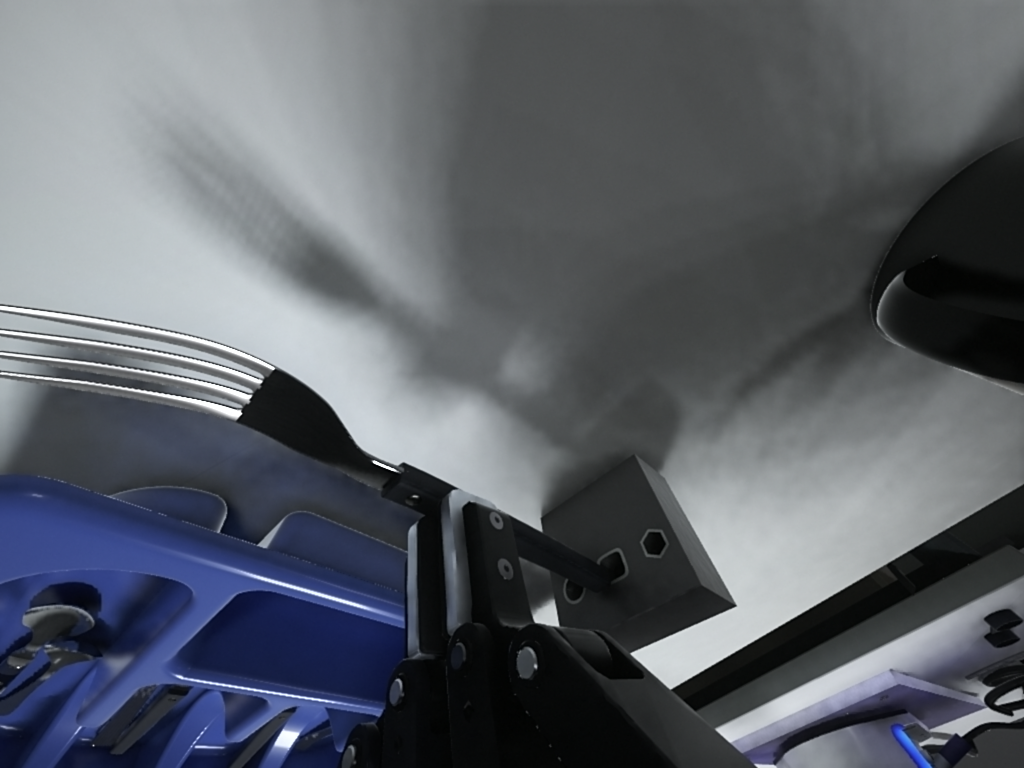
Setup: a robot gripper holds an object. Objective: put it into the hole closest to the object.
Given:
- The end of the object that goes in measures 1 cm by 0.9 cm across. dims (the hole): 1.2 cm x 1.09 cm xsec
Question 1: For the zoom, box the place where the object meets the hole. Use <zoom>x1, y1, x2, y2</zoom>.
<zoom>560, 510, 680, 630</zoom>
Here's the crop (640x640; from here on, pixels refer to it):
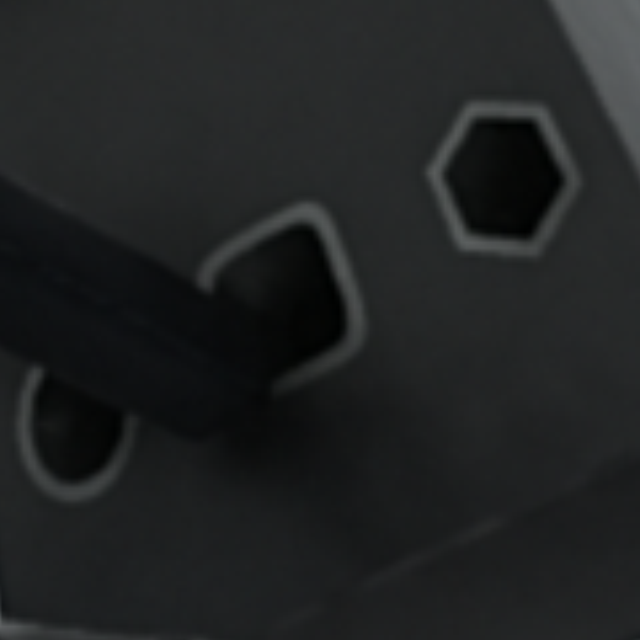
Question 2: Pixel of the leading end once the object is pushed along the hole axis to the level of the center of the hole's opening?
[229, 380]
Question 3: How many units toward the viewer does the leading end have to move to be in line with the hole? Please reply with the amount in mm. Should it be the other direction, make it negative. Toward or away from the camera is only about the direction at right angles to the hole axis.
2
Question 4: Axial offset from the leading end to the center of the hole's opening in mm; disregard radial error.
1 mm
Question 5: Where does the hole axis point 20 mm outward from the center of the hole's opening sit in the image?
[131, 225]
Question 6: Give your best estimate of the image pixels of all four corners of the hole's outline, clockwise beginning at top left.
[205, 271], [313, 208], [358, 335], [242, 397]
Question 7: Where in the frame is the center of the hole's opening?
[278, 302]
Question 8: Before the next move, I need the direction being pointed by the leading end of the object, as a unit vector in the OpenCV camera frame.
[0.71, 0.54, 0.46]
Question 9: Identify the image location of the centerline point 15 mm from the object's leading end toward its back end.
[111, 325]
